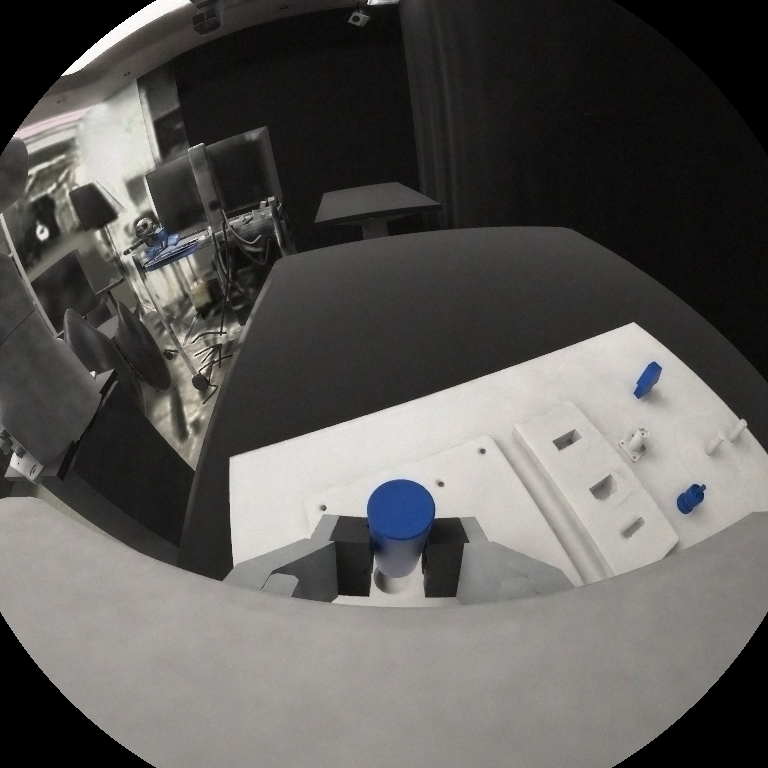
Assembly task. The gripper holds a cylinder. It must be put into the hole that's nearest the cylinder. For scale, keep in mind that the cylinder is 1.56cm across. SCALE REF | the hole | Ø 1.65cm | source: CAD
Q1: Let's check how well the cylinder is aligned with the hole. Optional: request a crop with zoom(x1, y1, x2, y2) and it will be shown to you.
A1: zoom(330, 480, 460, 610)
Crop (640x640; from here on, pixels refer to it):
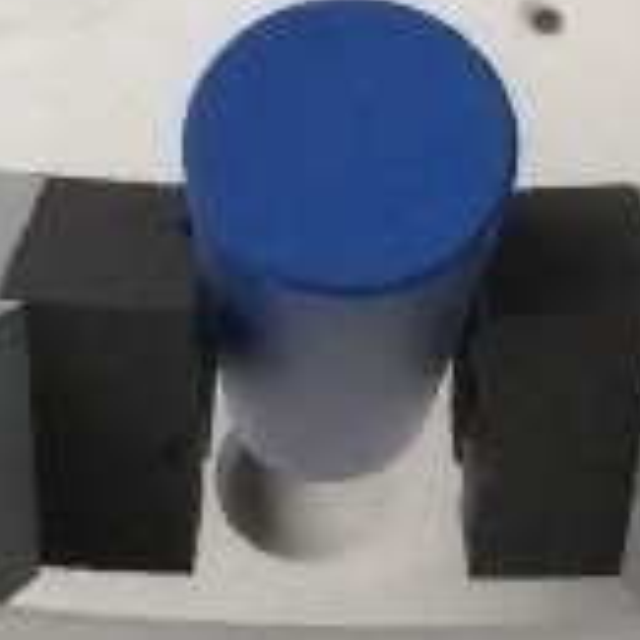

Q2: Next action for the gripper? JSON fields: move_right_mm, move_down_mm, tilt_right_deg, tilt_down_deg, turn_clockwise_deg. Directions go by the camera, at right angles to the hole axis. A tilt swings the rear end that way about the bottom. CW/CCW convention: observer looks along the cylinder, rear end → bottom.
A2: {"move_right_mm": -4.1, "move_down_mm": 1.7, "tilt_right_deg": -6, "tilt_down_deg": 0, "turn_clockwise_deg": 0}
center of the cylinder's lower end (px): (328, 385)
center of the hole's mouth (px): (307, 474)
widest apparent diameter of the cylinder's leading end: 211 px
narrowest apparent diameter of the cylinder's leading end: 193 px
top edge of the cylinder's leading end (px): (326, 289)
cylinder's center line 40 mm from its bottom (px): (345, 204)
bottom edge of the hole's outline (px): (308, 560)
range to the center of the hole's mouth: 14.5 cm
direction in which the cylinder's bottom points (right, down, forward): [0.01, 0.72, 0.69]

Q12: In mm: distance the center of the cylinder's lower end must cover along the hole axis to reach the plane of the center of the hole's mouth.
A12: Can't tell exactly from nearly end-on: about 22 to 37 mm. A look from the side would help.
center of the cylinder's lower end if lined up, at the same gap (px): (272, 408)
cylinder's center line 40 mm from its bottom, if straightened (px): (263, 202)
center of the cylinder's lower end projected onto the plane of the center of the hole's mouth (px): (353, 454)
